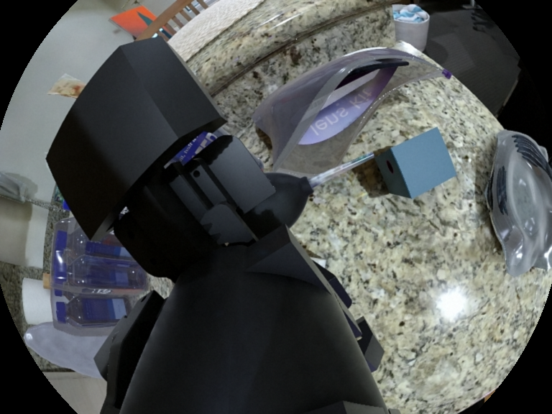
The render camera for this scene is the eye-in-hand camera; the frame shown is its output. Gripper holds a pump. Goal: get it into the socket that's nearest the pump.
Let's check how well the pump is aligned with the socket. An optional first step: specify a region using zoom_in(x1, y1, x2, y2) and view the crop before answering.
zoom_in(310, 90, 410, 190)
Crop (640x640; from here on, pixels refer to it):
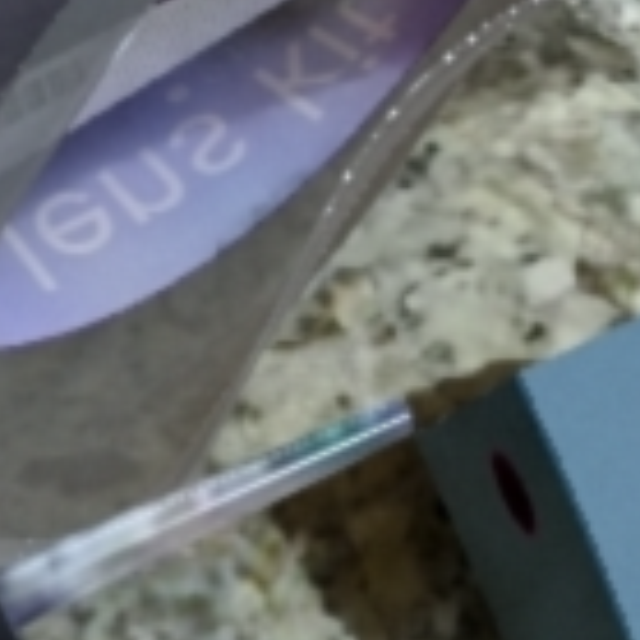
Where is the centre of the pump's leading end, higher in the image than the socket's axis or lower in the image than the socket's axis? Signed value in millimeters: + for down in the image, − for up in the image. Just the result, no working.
-13.9
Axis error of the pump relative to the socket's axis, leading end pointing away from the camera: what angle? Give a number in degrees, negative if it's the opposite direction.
1
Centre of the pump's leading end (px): [411, 411]
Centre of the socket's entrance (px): [513, 493]
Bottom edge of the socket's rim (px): [531, 534]
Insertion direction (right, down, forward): [0.86, -0.40, -0.32]
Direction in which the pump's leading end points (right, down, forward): [0.86, -0.41, -0.30]
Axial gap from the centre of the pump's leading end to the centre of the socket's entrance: 8.3 mm
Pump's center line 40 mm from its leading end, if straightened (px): [116, 549]
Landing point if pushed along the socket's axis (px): [469, 384]
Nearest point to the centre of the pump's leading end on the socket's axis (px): [456, 520]
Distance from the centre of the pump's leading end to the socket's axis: 14.2 mm
